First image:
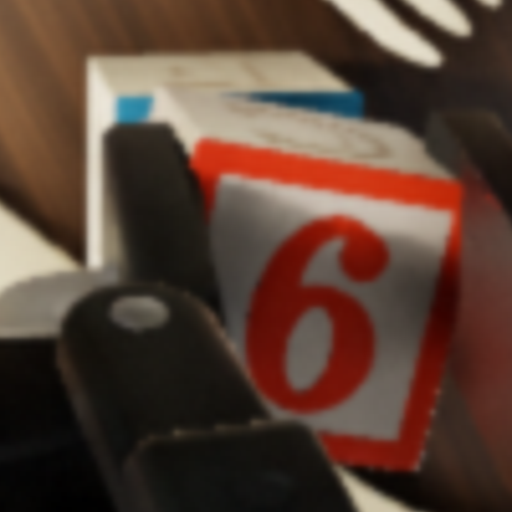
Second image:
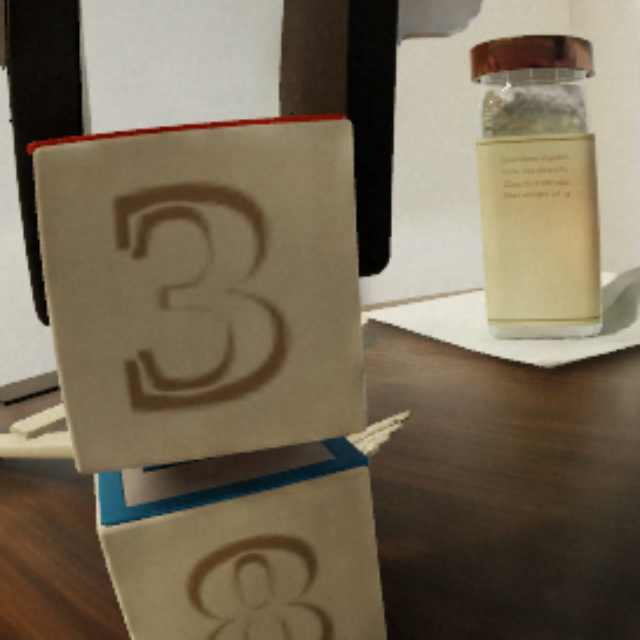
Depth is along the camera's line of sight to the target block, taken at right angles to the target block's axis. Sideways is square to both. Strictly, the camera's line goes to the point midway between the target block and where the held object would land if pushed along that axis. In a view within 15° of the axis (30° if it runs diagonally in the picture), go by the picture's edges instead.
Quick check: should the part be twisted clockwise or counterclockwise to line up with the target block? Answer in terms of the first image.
counterclockwise

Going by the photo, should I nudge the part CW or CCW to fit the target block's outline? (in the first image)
Nudge it 11° CCW.

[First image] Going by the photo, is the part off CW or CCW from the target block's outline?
It's off 11° CW.

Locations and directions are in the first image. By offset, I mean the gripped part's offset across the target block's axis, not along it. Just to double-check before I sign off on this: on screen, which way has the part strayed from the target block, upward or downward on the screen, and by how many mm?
Downward, 1.0 mm

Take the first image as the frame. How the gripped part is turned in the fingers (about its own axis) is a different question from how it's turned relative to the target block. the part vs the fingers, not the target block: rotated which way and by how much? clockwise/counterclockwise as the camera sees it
clockwise, 12°

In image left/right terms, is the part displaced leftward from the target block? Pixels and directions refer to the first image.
No
